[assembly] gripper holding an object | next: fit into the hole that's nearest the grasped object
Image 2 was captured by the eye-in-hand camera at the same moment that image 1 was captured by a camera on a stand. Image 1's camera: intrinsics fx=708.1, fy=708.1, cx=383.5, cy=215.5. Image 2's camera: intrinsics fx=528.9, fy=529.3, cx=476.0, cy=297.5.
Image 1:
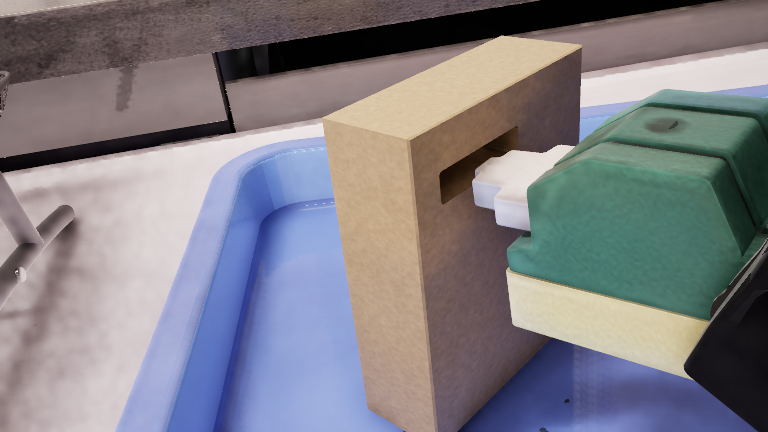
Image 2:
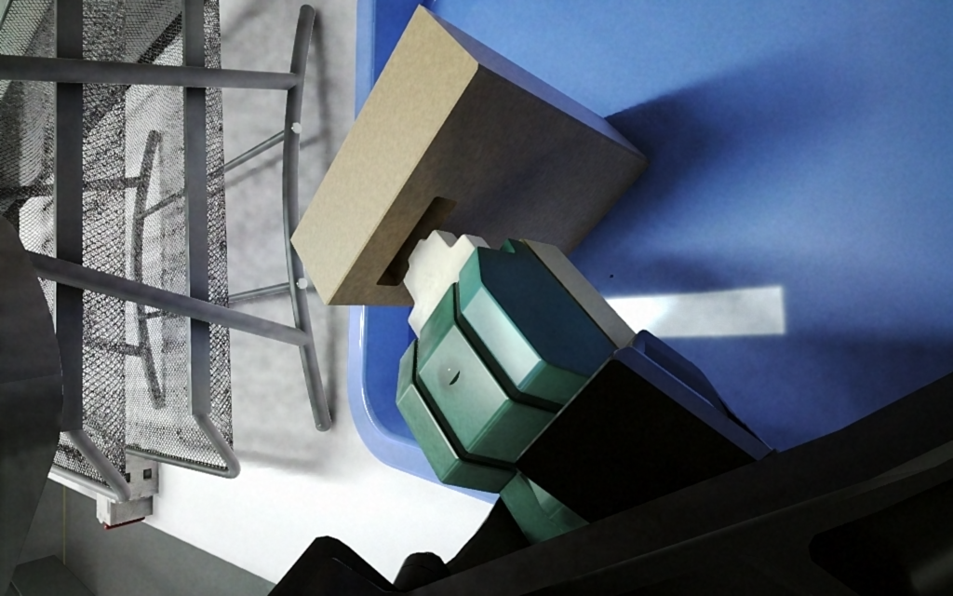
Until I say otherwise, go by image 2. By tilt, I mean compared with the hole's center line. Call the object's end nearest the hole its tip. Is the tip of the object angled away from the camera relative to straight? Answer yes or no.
yes
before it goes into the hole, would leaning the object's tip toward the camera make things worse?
no
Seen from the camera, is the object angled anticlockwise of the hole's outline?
Yes
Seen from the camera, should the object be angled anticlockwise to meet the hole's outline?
No
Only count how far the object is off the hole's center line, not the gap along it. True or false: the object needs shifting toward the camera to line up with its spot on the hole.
True
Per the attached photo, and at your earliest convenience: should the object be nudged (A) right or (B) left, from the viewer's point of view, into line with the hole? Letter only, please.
B
